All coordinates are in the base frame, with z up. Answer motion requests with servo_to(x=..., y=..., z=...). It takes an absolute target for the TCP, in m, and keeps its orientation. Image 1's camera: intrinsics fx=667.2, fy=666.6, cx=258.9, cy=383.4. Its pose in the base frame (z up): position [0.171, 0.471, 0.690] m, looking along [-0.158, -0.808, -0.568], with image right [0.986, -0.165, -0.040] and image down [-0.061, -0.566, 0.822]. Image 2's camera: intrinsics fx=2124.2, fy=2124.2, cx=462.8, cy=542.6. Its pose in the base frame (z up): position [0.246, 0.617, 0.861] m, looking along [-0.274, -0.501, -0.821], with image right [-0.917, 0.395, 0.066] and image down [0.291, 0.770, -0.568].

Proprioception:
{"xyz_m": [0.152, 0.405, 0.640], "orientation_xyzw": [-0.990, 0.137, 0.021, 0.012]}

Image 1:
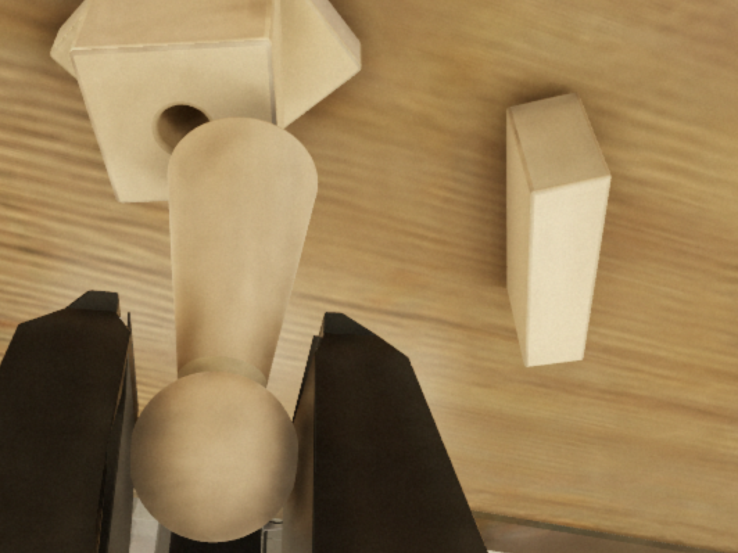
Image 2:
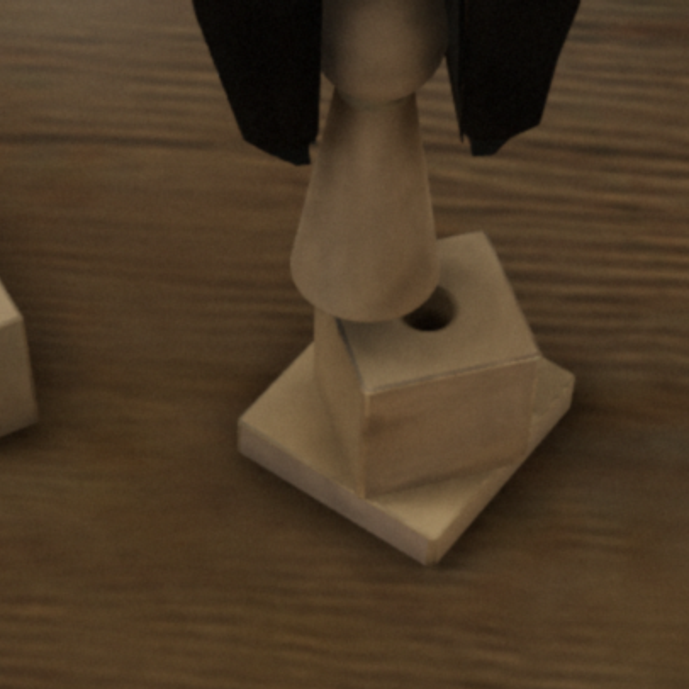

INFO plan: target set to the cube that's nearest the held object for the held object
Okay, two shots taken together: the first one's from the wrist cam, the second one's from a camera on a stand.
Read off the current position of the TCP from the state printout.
[0.152, 0.405, 0.640]
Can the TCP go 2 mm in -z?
servo_to(x=0.152, y=0.405, z=0.638)
